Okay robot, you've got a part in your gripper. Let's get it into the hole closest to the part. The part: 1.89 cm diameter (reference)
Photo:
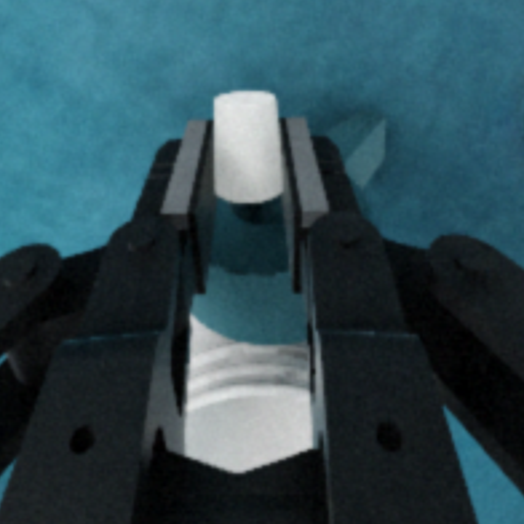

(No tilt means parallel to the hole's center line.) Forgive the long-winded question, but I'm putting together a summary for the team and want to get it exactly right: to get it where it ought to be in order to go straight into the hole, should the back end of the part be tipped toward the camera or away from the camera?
Toward

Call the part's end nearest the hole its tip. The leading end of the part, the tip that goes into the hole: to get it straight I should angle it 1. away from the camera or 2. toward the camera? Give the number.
1

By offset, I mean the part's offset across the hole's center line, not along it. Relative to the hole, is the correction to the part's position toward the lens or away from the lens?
Away from the lens

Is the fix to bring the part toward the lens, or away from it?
Away from the lens, 15.8 mm.

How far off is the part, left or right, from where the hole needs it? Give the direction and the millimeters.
5.2 mm left

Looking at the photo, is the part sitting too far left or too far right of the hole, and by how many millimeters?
Too far left, 5.2 mm
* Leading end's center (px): (249, 186)
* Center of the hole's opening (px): (267, 200)
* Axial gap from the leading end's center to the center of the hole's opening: 15.1 mm
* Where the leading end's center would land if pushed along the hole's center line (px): (251, 234)
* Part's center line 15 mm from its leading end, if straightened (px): (246, 135)
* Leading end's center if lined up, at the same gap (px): (265, 157)
